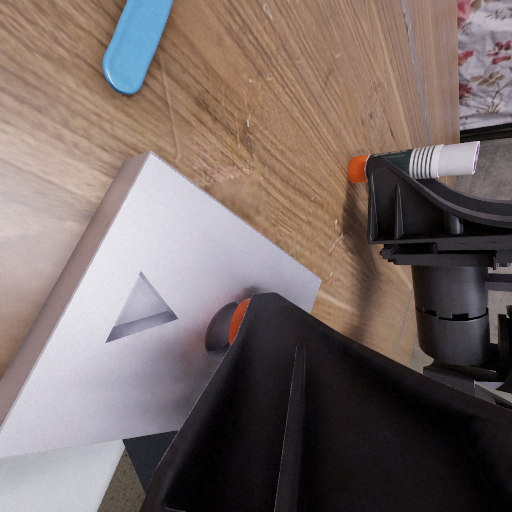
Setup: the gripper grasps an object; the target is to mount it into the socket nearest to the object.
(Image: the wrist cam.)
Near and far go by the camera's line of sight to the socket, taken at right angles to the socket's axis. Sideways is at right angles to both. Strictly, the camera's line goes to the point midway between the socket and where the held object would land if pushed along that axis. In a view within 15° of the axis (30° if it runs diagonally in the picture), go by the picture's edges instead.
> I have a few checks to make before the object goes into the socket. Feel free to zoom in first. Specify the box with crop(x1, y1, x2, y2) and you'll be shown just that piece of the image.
crop(180, 250, 340, 410)
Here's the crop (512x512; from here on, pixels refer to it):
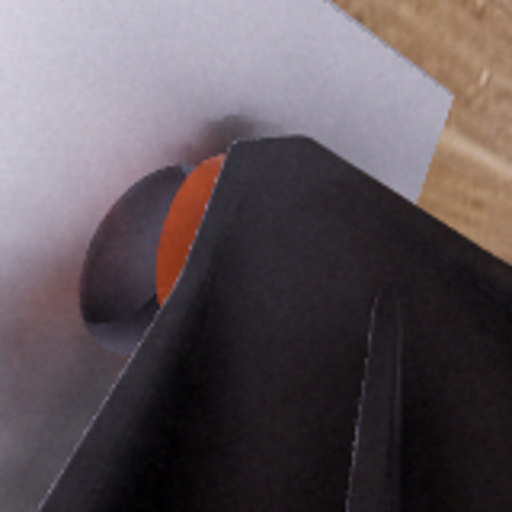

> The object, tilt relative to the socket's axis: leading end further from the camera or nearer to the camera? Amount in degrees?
Nearer, 8.9 degrees

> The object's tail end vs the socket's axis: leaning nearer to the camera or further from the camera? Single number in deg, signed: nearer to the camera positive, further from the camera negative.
-8.9

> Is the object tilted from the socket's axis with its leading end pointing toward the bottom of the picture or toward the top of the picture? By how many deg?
Down, 11.2 degrees

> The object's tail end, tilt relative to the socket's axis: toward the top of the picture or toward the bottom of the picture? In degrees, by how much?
Up, 11.2 degrees
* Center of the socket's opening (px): x=162, y=258
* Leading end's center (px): x=209, y=242
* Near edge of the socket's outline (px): x=99, y=224
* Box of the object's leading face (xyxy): [155, 155, 254, 333]
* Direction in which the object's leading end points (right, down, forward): [-0.85, -0.07, 0.52]
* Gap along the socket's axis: 7.8 mm
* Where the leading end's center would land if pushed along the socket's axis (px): x=177, y=225
